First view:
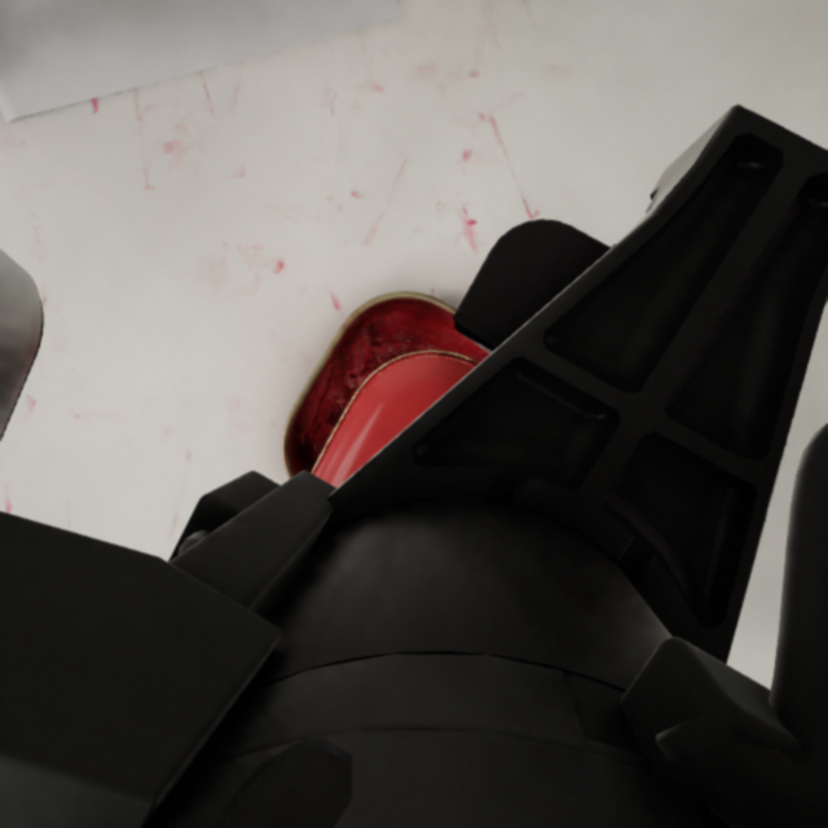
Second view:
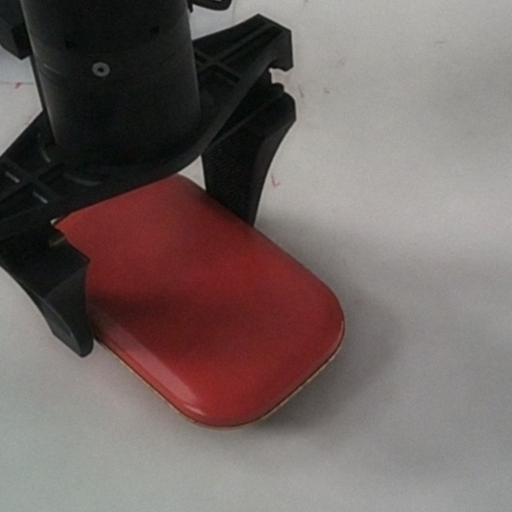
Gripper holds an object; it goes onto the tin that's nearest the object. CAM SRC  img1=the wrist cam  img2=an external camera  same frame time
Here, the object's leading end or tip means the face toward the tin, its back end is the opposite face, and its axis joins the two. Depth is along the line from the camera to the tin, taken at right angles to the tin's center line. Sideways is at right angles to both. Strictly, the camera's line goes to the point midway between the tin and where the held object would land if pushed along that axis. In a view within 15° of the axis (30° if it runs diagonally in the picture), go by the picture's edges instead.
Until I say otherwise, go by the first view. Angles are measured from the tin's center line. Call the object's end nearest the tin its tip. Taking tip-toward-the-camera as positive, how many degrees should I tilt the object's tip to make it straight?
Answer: -5 degrees

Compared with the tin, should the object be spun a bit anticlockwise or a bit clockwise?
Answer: clockwise

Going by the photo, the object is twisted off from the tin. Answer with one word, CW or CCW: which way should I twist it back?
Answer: CW

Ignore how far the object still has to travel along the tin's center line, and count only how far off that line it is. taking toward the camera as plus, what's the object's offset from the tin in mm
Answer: -22 mm

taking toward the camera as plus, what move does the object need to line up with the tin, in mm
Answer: +22 mm

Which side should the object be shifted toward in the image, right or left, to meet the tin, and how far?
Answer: Left, 1 mm

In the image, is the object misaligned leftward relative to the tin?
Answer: No

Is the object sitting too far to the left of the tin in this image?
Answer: No
